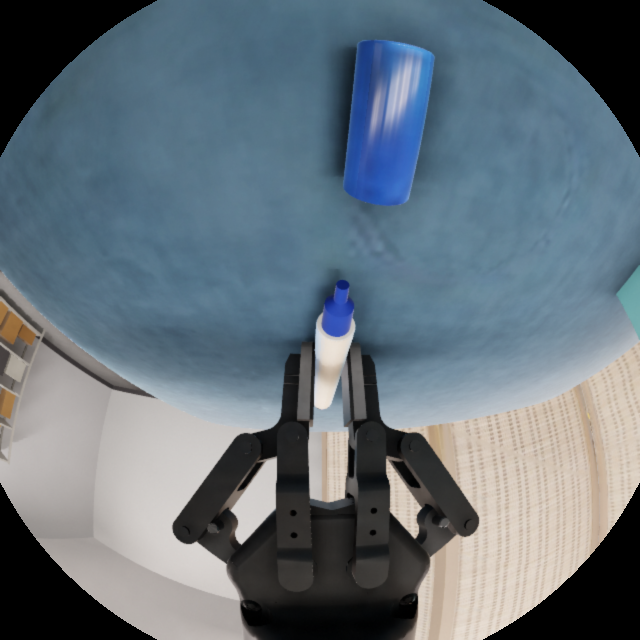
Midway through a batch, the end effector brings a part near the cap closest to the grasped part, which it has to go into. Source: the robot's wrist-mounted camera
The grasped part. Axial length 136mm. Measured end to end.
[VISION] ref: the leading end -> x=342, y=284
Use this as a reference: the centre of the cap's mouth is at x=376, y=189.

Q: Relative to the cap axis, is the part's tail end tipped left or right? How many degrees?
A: Left, 1°

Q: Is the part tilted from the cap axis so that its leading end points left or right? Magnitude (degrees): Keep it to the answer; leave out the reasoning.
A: Right, 1°

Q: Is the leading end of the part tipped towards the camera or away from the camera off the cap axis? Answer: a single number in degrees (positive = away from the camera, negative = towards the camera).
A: 0
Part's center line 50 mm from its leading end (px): x=330, y=356
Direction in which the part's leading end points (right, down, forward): [0.04, -0.55, -0.83]

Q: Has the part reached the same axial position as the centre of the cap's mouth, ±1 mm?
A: No
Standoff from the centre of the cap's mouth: 31.9 mm
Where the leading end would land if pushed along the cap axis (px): x=355, y=186
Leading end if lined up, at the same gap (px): x=357, y=287
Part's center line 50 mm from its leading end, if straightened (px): x=332, y=356
